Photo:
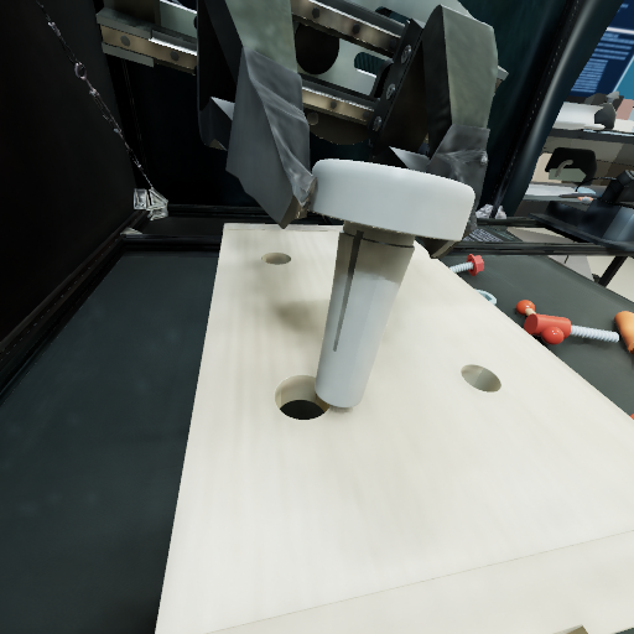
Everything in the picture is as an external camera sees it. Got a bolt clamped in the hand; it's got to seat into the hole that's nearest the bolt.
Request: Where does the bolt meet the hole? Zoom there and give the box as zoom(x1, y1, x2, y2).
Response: zoom(240, 210, 580, 550)
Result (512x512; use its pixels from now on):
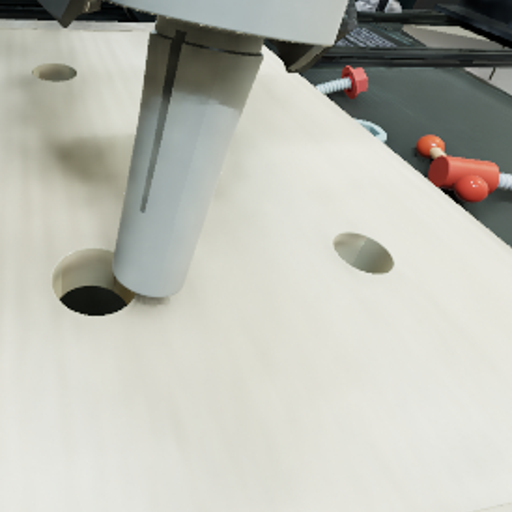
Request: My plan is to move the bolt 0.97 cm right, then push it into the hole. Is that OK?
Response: No. That move goes the wrong way. Swing the bolt's upper end 4° left and 12° closer to the camera, pivoting on its lower end. Shift the bolt 0.97 cm left. Then slide it straight in.
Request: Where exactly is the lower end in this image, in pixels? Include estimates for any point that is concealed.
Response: [147, 273]
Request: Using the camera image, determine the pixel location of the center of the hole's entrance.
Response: [95, 279]
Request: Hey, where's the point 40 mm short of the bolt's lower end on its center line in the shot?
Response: [201, 59]
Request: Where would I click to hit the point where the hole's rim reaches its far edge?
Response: [101, 248]
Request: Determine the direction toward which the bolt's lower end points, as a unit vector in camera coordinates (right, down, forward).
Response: [-0.18, 0.91, 0.38]
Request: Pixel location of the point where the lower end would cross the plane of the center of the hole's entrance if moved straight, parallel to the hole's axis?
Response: [145, 285]
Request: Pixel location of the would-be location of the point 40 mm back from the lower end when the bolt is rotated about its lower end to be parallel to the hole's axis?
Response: [184, 73]
